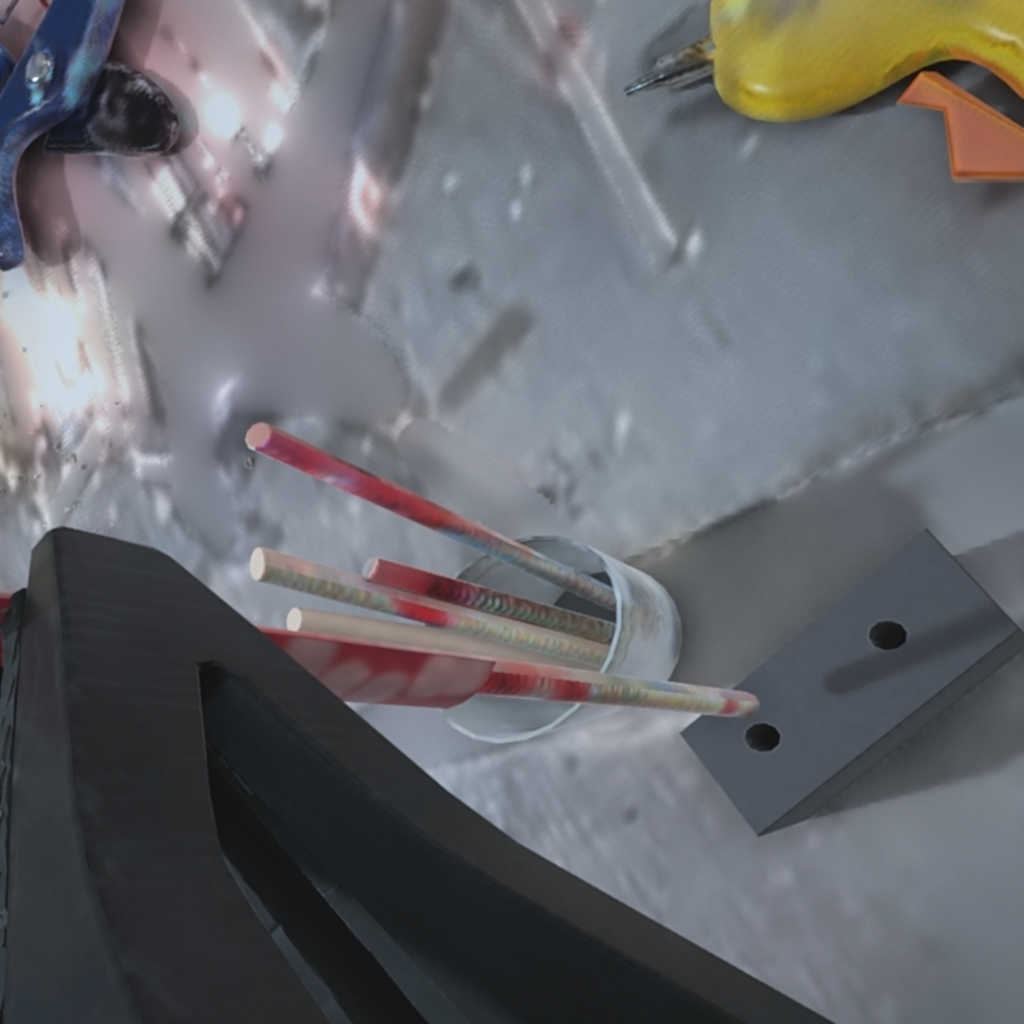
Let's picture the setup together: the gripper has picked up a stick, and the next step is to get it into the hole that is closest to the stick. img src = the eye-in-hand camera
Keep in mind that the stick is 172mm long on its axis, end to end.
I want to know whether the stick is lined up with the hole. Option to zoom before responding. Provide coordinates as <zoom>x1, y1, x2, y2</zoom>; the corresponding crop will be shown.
<zoom>630, 640, 780, 790</zoom>
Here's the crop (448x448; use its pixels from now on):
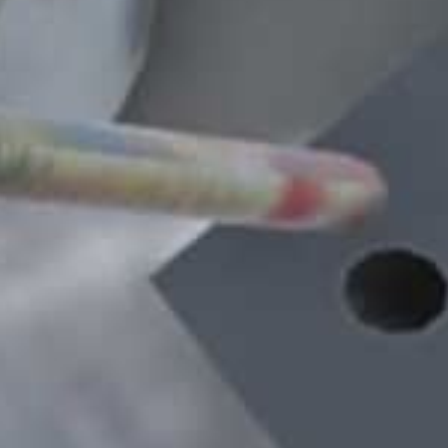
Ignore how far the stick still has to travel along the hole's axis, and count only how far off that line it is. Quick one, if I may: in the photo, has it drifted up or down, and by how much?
Up, 5.7 mm
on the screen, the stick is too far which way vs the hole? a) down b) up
b
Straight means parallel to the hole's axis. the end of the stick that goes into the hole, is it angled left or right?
right
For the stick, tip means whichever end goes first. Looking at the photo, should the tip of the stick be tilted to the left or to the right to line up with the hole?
To the left.
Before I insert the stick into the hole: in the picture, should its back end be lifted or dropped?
Dropped
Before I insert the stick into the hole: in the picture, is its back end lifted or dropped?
Lifted
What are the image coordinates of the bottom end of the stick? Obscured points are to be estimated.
(344, 194)
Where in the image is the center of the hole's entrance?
(395, 291)
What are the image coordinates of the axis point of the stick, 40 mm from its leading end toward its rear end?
(43, 161)
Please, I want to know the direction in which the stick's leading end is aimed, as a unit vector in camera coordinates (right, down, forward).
[0.53, 0.17, 0.83]
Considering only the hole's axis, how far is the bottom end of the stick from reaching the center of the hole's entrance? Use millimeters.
Can't tell exactly when looking along the axis: roughly 0 to 24 mm. A side view would help.
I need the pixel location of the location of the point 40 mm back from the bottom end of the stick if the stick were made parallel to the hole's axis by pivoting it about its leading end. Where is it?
(134, 184)
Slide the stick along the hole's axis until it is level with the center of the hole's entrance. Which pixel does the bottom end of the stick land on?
(402, 196)
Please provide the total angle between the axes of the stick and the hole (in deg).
7°
